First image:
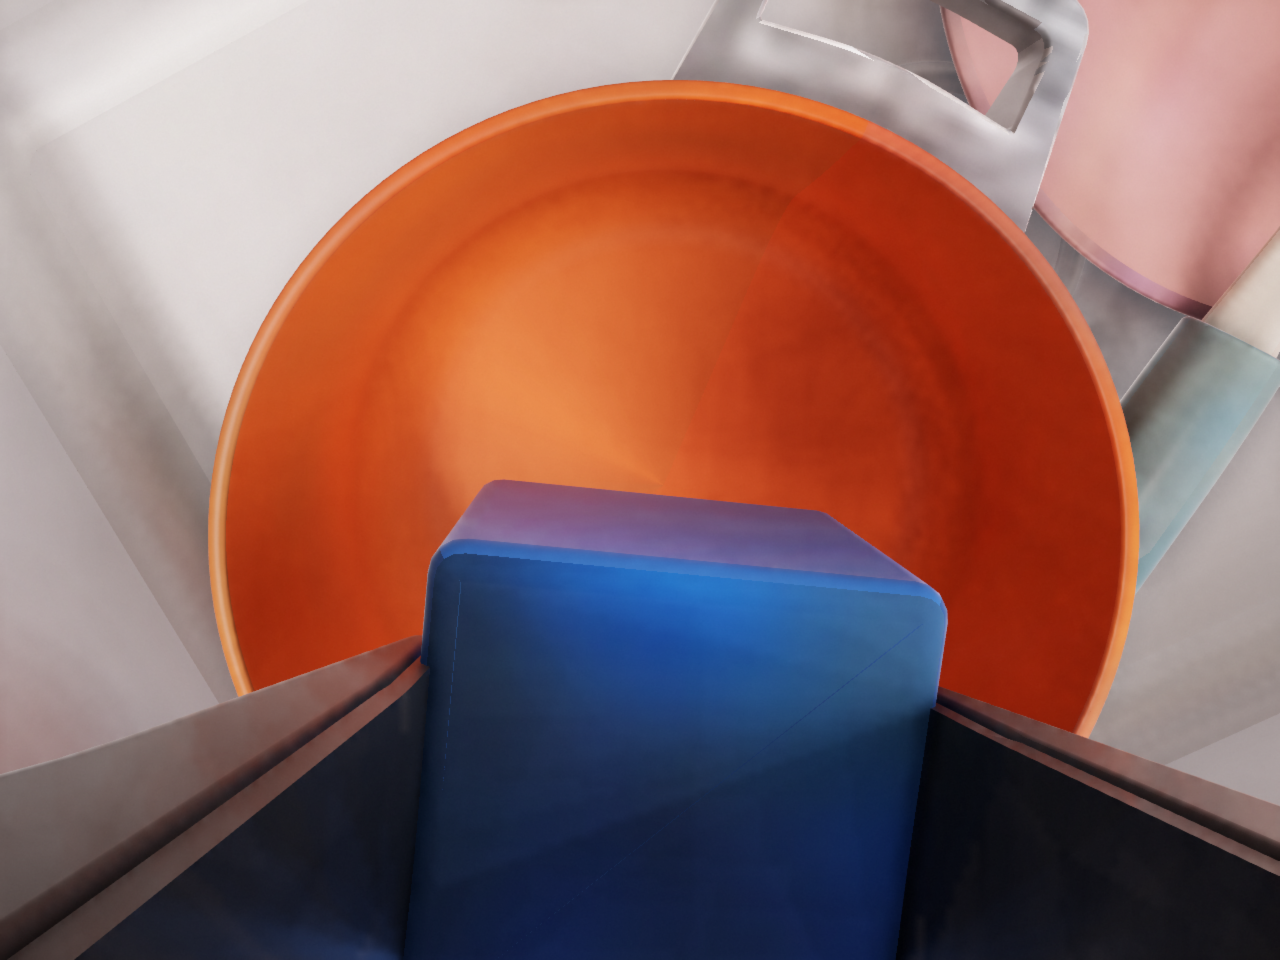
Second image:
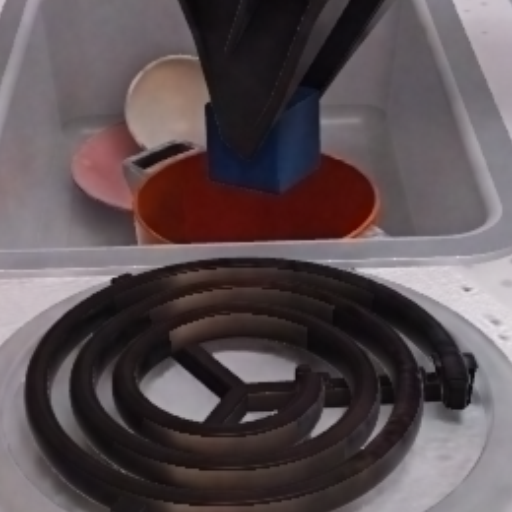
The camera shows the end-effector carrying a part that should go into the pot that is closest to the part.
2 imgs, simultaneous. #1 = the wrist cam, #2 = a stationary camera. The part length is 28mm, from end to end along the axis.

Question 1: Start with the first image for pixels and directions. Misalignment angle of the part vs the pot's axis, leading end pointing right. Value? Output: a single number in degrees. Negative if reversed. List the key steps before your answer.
Leading end at (641, 665)
20 mm back along its center line: (658, 762)
If it were straight, that would be at (640, 775)
The difference has a component of 17.8 px right
At about 16.09 px/mm, that's 17.8 / 16.09 = 1.1 mm
Its back end leans asin(1.1 / 20) = 3° that way, so its leading end points left
Final answer: -3

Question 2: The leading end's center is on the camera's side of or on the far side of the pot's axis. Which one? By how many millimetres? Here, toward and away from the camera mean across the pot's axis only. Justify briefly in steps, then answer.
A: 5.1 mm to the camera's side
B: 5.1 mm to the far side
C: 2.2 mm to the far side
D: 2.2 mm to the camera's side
The first image: leading end at (641, 665), pot at (673, 568)
The second image: leading end at (264, 174), pot at (254, 197)
Let g be the gap along the axis, d the offset away from the first image's camera, and s the offset to the right in the first image
s ≈ -3.1 mm
In the first image it looks 7.5 mm out along the axis: 0.25 g + 0.97 d + 0.06 s = 7.5
In the second image it looks 7.5 mm out along the axis: 0.88 g - 0.18 d + 0.43 s = 7.5
Solving: g = 11.1 mm, d = 5.1 mm
Final answer: B

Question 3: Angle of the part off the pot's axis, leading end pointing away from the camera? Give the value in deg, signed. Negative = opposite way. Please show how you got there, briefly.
Leading end at (641, 665)
20 mm back along its center line: (658, 762)
If it were straight, that would be at (640, 775)
The difference has a component of 11.6 px towards the camera
At about 15.11 px/mm, that's 11.6 / 15.11 = 0.8 mm
Its back end leans asin(0.8 / 20) = 2° that way, so its leading end points away from the camera
Final answer: 2

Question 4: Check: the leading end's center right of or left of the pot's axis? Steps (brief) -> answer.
Leading end at (641, 665), pot at (673, 568)
Gap along the axis ≈ 11.0 mm
Pushed straight in, it lands at (641, 623)
Its miss has a component of 34.7 px left
Scale that way ≈ 11.01 px/mm
Offset = 34.7 / 11.01 = 3.2 mm
Final answer: left
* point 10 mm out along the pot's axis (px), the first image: (676, 599)
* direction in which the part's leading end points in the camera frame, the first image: [-0.05, -0.13, 0.99]
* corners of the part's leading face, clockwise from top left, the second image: (206, 182), (250, 153), (322, 167), (279, 198)
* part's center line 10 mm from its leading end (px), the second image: (263, 147)
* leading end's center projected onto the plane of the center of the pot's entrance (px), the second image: (265, 203)

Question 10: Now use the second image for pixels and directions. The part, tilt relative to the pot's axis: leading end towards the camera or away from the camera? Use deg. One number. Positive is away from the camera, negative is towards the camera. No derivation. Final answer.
-4

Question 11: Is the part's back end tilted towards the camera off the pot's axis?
no

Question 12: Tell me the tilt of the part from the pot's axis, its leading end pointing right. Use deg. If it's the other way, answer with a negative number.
1
